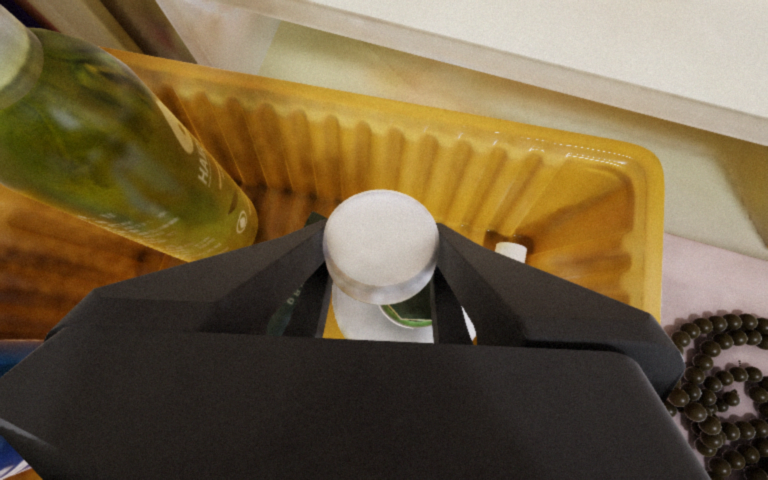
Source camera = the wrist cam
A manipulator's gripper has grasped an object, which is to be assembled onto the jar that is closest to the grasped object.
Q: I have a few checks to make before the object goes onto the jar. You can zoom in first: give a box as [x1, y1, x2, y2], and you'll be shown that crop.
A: [220, 150, 490, 420]
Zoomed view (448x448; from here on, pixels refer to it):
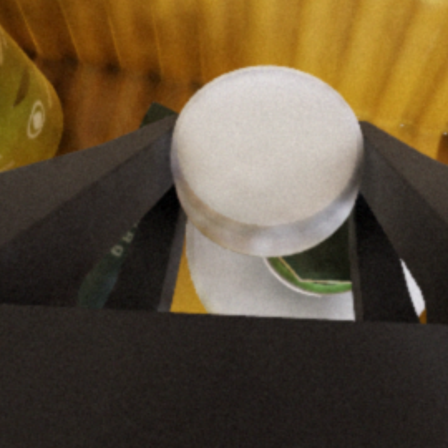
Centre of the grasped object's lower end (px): (267, 169)
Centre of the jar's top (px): (330, 216)
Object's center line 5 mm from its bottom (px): (267, 155)
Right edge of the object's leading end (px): (360, 170)
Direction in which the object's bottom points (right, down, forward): [-0.01, 0.51, 0.86]
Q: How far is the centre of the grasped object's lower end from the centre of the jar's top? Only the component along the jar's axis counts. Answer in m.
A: Can't tell exactly when looking along the axis: probably 0.0070 to 0.0200 m. A side view would help.
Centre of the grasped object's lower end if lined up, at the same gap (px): (338, 201)
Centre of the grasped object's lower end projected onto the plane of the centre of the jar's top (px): (267, 188)
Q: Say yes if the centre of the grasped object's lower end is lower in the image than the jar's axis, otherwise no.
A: No
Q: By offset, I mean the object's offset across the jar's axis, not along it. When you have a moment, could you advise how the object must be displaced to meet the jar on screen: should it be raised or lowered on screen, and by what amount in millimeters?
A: Lowered, 5.5 mm
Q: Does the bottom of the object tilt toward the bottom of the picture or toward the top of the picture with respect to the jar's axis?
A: Down
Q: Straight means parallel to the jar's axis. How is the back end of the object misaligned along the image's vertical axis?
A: Tilted up
